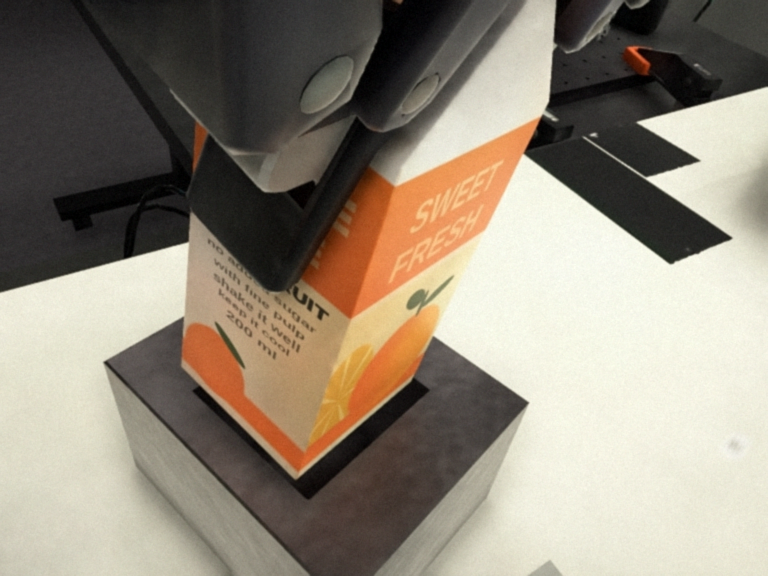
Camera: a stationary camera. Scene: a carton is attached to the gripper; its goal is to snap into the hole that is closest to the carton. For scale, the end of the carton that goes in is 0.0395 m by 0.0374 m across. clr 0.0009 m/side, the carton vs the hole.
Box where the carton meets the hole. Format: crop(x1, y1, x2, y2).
crop(120, 136, 560, 576)
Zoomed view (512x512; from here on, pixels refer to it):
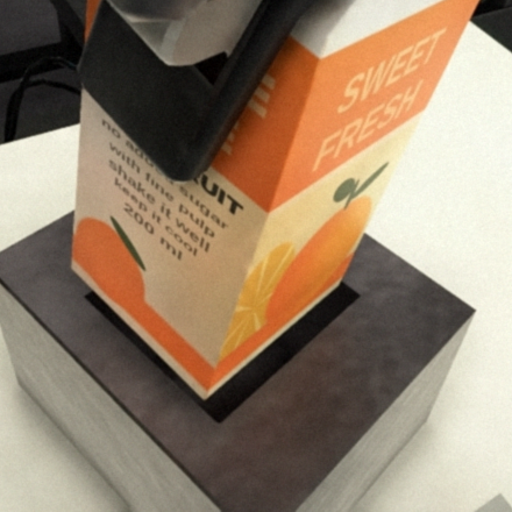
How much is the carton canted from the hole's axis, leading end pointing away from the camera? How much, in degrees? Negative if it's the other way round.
1.3
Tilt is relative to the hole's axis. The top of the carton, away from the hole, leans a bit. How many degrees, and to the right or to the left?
8.2° to the right
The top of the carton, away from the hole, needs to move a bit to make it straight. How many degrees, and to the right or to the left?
8.2° to the left
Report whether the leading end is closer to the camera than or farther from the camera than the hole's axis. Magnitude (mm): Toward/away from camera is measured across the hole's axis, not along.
Farther, 0.3 mm
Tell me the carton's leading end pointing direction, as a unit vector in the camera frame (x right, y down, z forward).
[-0.25, 0.70, 0.67]
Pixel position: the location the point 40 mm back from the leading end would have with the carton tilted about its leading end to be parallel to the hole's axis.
x=215, y=120
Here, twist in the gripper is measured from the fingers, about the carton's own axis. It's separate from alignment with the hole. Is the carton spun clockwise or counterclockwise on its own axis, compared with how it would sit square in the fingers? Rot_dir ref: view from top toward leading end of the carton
Clockwise
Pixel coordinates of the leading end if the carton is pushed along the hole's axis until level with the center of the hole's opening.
x=210, y=294
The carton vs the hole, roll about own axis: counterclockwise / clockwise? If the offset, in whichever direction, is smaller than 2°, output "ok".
ok
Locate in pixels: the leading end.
x=211, y=277
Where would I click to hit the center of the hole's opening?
x=226, y=295
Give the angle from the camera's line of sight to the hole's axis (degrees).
37.4°
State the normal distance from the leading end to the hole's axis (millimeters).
3.1 mm
